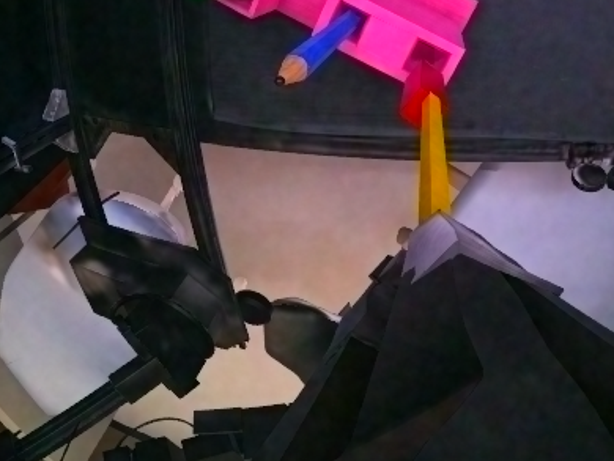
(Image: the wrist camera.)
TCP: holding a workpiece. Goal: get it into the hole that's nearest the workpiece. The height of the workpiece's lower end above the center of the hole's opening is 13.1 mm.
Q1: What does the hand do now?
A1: Swing the workpiece's tail end 3 degrees away from the camera, pivoting on its leading end. Roll it 11 degrees counterclockwise, as seen from its tail end. Shift the workpiece 0.5 cm toward the camera. Then slide it straight in.
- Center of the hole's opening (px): (425, 62)
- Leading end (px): (424, 77)
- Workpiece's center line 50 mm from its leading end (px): (423, 104)
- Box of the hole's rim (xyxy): [400, 37, 451, 86]
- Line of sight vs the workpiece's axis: 14 degrees
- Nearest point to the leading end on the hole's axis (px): (424, 68)
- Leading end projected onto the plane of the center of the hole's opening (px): (425, 70)
